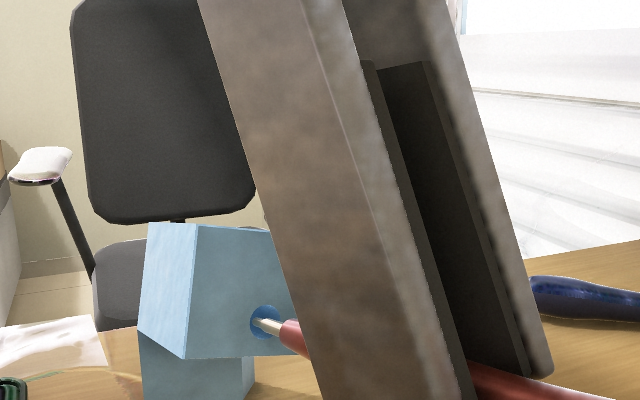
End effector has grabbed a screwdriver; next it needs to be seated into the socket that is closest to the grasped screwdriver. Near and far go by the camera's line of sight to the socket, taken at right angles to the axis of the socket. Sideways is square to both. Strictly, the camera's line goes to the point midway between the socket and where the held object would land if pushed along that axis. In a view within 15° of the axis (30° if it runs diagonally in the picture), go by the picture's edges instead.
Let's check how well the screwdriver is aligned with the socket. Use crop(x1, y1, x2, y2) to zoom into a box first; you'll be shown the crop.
crop(200, 250, 330, 380)
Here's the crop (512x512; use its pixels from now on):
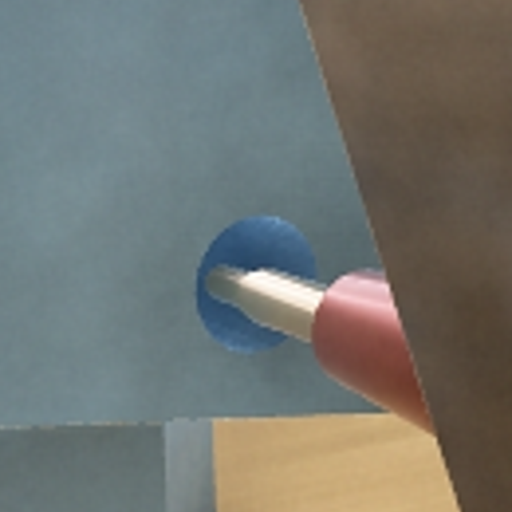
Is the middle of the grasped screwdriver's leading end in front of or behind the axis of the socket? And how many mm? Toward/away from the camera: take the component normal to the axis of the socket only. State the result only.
In front, 5 mm
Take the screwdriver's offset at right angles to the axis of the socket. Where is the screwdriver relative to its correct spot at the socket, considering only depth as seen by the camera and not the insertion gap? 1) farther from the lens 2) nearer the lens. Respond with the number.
2
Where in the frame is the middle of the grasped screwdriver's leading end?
(206, 277)
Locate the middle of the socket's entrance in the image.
(257, 283)
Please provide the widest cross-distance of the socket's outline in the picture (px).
139 px
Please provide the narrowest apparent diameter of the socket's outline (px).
118 px
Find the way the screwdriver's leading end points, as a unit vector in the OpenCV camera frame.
[-0.56, 0.03, 0.83]
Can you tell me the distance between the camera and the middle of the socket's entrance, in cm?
14.9 cm
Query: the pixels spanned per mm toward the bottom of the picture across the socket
15.5
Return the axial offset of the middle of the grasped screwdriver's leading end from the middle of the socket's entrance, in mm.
2 mm
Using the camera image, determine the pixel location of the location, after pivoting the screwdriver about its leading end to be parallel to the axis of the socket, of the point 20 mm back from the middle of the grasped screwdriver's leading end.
(359, 333)
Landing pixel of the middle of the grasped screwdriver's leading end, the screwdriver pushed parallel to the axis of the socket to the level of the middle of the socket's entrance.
(195, 273)
